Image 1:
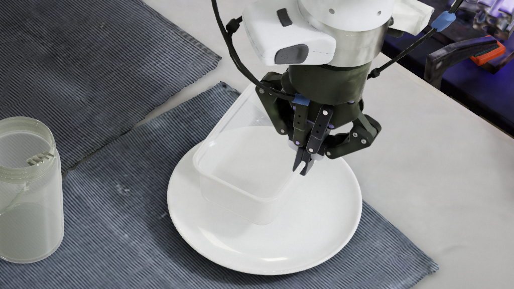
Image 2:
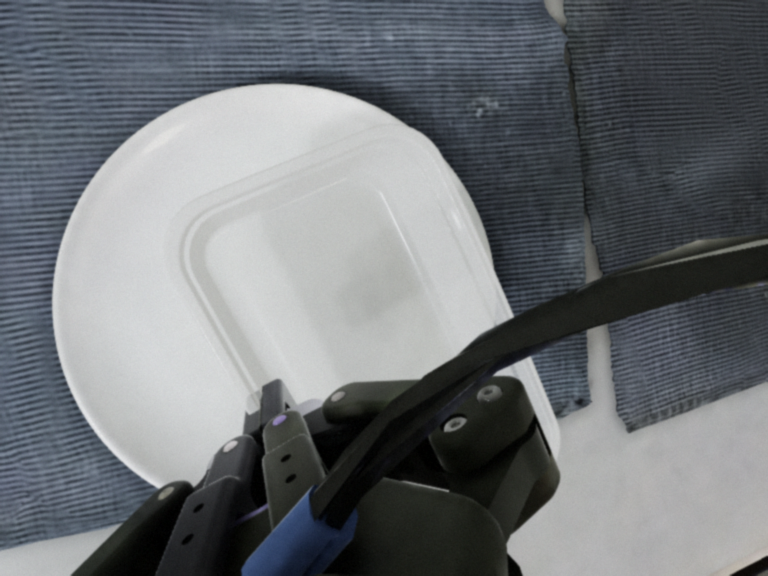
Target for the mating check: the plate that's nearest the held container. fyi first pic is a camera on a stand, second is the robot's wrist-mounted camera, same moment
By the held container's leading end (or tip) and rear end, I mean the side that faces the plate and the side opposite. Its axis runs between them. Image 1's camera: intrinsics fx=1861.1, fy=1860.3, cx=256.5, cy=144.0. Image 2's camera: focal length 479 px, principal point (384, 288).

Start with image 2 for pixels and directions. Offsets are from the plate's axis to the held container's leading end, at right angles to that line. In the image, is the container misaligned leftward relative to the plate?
No

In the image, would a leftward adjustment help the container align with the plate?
Yes

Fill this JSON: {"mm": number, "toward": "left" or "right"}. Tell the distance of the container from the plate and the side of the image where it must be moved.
{"mm": 24, "toward": "left"}

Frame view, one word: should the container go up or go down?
up
